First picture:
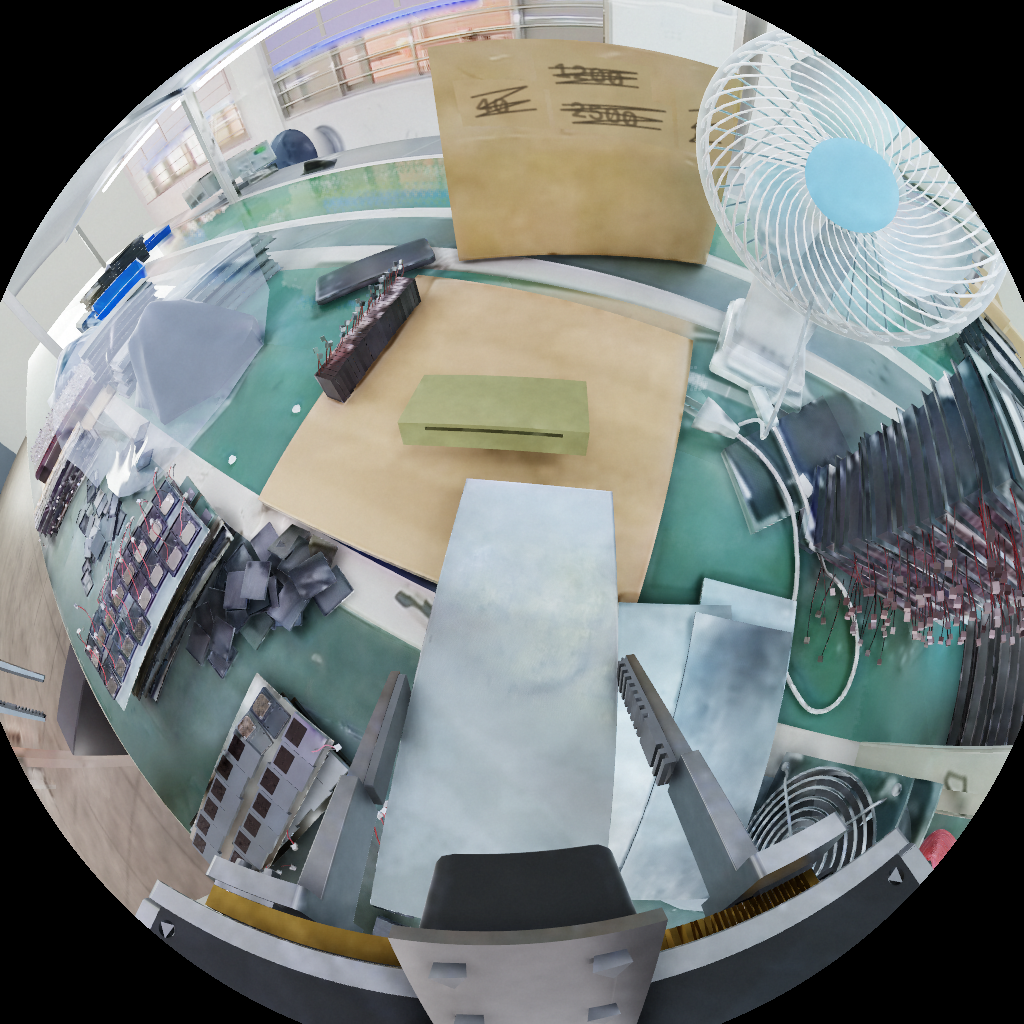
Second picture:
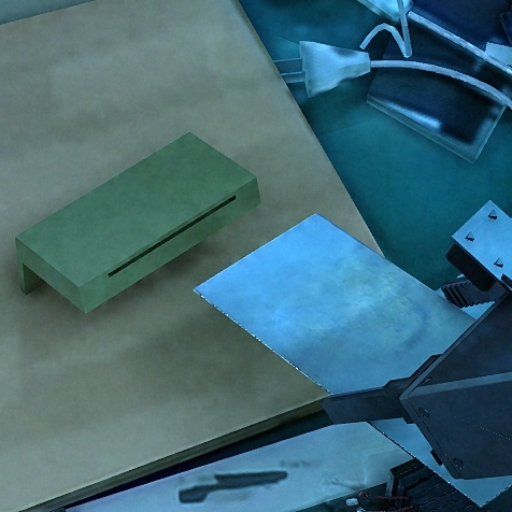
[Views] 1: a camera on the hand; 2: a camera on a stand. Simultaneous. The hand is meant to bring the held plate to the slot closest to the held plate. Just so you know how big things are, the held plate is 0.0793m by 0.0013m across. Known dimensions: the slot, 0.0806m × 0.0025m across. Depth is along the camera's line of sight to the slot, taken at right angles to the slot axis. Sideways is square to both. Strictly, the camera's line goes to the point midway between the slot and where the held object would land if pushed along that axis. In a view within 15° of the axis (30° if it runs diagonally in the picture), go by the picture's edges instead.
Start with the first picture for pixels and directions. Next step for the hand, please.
Move the held plate 30.6 mm to the left and 9.2 mm nearer to the camera. Then slide it straight in.
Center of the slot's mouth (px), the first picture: x=492, y=431
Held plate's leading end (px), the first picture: x=539, y=485
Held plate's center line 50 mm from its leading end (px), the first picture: x=530, y=564
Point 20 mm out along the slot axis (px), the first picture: x=486, y=454
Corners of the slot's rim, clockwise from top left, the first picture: x=424, y=426, x=563, y=434, x=562, y=437, x=425, y=430
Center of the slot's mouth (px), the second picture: x=172, y=235
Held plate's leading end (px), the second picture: x=256, y=250
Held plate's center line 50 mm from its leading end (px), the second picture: x=319, y=296
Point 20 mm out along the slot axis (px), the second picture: x=197, y=253
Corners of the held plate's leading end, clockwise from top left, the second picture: x=193, y=288, x=316, y=212, x=317, y=214, x=193, y=290
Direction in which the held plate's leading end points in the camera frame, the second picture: [-0.58, -0.42, 0.70]
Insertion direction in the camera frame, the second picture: [-0.58, -0.42, 0.69]
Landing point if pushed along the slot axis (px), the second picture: x=222, y=227
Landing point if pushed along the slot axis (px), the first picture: x=542, y=451
